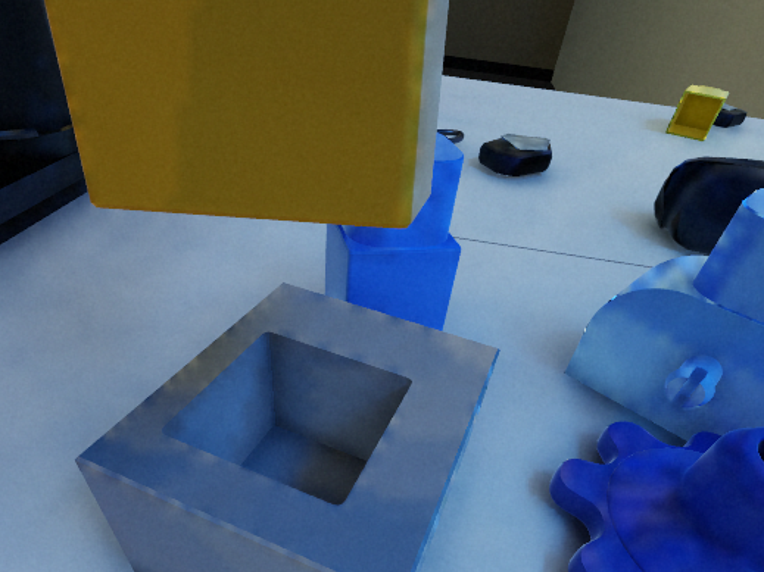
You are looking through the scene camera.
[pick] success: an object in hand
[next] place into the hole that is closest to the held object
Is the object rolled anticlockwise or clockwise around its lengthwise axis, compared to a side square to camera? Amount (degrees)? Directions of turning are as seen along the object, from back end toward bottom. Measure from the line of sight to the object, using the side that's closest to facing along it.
18° clockwise
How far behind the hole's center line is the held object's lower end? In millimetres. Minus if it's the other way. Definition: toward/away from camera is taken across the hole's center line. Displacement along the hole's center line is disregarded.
-1.9
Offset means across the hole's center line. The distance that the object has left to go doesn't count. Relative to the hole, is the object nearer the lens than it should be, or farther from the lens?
Nearer
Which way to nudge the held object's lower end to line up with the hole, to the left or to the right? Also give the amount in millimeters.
0.0 mm
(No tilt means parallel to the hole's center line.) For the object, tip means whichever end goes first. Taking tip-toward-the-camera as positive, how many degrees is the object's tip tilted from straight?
15 degrees
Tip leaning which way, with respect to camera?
Toward the camera.
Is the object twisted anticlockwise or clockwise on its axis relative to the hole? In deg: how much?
12° anticlockwise
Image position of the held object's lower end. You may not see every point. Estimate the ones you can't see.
(292, 201)
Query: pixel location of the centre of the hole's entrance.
(297, 403)
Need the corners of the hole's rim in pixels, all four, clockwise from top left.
(157, 432), (266, 330), (414, 379), (341, 507)
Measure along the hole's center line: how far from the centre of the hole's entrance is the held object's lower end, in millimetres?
34.9 mm
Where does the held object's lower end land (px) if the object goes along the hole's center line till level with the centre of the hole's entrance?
(297, 411)
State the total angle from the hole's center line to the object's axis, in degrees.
15
